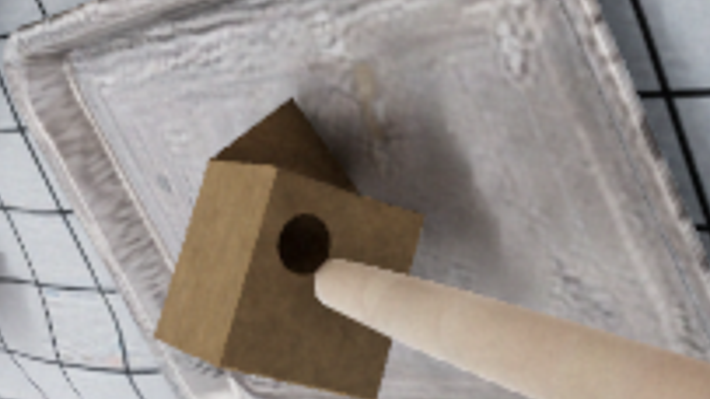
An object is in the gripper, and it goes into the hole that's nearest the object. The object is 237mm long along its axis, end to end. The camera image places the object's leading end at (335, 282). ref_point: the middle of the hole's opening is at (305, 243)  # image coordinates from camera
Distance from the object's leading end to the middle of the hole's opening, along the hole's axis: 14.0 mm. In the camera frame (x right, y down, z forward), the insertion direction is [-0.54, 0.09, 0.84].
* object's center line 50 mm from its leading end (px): (424, 315)
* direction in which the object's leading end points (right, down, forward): [-0.44, 0.09, 0.89]
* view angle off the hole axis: 28°
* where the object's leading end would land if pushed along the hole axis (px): (308, 275)
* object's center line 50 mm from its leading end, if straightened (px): (449, 312)

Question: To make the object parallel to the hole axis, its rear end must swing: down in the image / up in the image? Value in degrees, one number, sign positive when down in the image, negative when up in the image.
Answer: -2

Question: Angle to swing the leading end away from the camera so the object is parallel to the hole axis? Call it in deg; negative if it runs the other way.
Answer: -6

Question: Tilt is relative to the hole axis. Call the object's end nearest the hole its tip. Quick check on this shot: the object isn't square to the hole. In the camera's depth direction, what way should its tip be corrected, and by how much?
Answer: Toward the camera, 6°

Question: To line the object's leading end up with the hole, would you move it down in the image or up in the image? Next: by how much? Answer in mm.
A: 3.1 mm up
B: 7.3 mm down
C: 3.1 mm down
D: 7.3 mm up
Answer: D

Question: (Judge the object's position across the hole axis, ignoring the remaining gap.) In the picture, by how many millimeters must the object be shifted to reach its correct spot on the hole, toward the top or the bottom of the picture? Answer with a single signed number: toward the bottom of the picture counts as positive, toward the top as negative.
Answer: -7.3 mm
